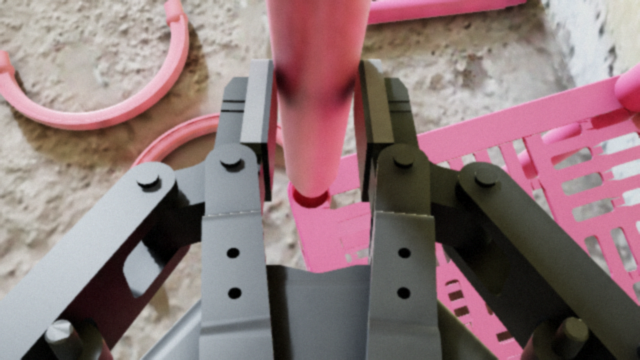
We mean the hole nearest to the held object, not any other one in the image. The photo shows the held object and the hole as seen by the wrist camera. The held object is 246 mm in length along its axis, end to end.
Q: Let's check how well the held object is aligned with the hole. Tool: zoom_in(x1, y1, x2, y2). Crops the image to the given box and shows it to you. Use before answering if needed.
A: zoom_in(260, 130, 360, 230)
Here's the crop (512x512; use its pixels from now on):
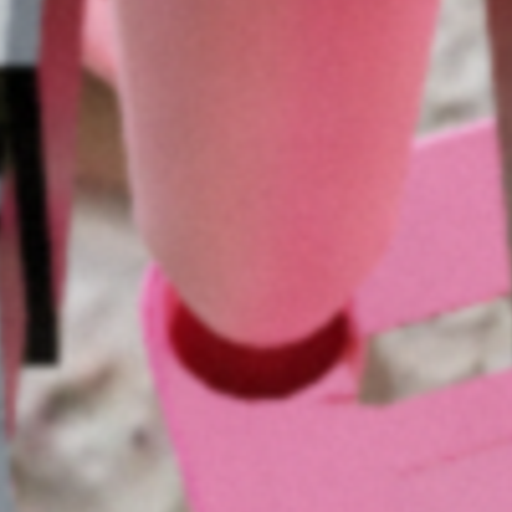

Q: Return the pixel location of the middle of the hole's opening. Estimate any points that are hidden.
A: (258, 306)

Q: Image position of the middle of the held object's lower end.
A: (264, 259)

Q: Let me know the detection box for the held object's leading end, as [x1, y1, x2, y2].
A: [174, 172, 354, 346]

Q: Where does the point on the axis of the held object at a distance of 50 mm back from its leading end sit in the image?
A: (270, 108)

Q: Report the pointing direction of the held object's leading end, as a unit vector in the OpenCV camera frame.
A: [-0.02, 0.25, 0.97]

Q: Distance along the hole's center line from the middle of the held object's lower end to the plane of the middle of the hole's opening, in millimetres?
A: Unclear from nearly end-on: roughly 11 to 45 mm. A look from the side would settle it.

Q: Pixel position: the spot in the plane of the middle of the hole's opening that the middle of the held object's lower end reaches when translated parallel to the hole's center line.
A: (265, 320)

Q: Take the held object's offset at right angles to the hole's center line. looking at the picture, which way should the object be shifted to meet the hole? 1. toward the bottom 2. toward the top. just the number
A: 2

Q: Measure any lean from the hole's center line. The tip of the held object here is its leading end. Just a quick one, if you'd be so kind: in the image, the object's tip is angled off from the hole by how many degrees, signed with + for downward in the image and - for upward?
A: +2.2°

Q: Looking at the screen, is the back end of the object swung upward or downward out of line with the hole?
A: upward
